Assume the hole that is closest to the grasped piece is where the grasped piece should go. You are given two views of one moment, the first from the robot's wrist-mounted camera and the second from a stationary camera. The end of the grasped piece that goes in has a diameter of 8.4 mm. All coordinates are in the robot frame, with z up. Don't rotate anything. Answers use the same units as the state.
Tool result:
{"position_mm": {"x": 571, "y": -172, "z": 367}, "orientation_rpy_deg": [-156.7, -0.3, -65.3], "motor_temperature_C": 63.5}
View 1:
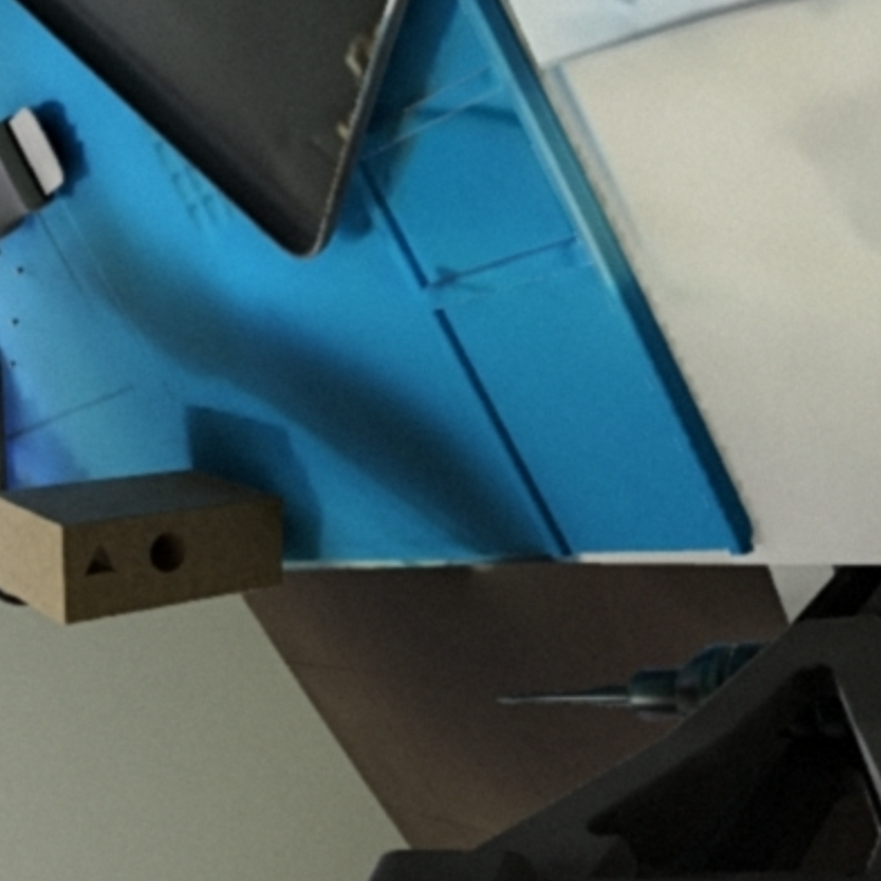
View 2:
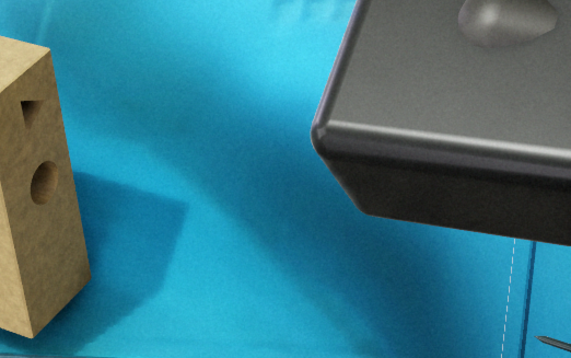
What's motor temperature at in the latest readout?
63.5 C

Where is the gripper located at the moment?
{"x": 571, "y": -172, "z": 367}
